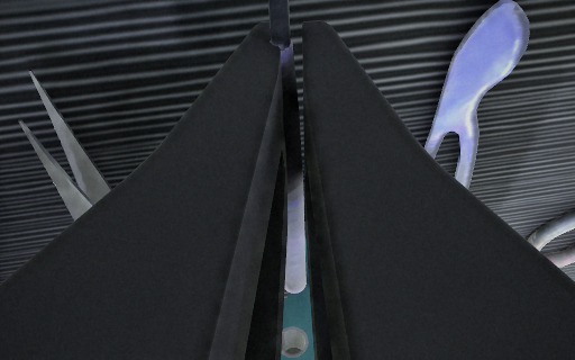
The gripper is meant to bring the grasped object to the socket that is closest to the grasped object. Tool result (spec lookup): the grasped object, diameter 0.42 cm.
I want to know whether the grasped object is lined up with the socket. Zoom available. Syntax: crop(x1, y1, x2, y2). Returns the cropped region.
crop(150, 130, 380, 360)
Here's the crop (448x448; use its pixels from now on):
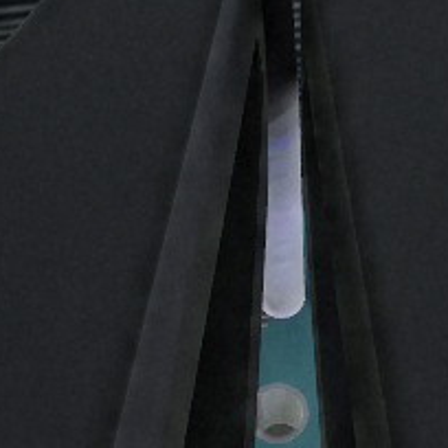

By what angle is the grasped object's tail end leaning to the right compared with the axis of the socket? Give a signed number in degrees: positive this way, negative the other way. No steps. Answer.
0

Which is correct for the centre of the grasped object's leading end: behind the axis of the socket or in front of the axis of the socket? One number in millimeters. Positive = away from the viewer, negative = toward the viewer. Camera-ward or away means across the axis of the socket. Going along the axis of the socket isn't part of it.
1.9

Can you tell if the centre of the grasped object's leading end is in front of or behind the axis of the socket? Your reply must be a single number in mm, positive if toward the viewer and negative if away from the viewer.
-1.9

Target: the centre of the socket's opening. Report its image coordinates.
(277, 412)

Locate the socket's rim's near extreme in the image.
(279, 437)

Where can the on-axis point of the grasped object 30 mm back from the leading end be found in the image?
(270, 105)

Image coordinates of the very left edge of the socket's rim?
(251, 414)

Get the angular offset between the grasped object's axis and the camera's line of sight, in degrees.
26°

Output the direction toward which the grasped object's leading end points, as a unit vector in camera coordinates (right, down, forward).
[0.04, 0.60, 0.80]

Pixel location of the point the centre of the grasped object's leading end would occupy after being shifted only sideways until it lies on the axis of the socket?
(268, 320)
